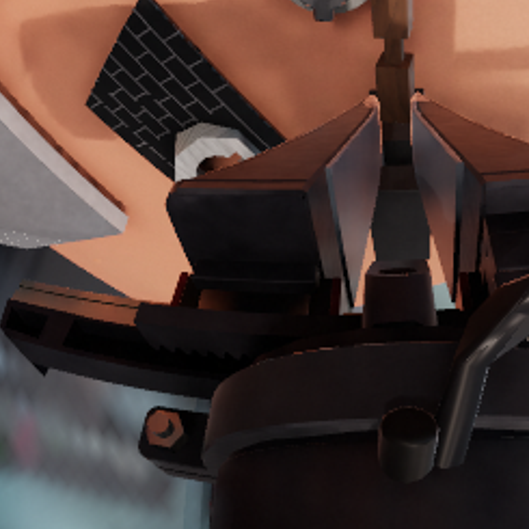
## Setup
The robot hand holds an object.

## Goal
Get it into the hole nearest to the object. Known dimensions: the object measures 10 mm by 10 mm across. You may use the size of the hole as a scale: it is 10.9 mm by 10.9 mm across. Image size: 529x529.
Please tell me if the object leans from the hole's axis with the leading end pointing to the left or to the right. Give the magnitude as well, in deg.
Left, 1°
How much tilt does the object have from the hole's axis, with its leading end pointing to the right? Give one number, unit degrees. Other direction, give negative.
-1
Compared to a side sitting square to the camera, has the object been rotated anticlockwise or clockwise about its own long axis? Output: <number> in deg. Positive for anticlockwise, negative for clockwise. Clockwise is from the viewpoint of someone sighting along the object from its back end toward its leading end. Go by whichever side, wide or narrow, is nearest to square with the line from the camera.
-12
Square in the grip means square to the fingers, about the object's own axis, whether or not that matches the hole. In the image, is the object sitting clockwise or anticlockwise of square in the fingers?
clockwise
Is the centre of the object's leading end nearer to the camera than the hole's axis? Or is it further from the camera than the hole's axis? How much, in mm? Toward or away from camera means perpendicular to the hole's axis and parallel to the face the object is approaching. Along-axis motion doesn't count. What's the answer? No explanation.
Further, 3.4 mm
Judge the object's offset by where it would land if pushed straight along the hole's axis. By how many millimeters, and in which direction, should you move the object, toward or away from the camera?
3.4 mm toward the camera
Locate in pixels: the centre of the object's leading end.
[397, 114]
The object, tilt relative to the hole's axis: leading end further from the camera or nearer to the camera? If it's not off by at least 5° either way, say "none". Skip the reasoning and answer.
Nearer
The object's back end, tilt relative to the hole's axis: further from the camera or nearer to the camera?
Further
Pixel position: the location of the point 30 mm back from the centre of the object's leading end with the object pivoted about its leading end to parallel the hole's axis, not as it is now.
[393, 37]
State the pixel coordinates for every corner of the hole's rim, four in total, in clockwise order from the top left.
[382, 141], [415, 140], [416, 164], [382, 165]
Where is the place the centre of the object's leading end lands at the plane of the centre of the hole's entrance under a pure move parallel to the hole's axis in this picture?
[398, 145]
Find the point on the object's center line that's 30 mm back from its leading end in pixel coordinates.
[393, 27]
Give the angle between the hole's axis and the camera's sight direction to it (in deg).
41°
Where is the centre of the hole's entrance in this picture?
[399, 152]
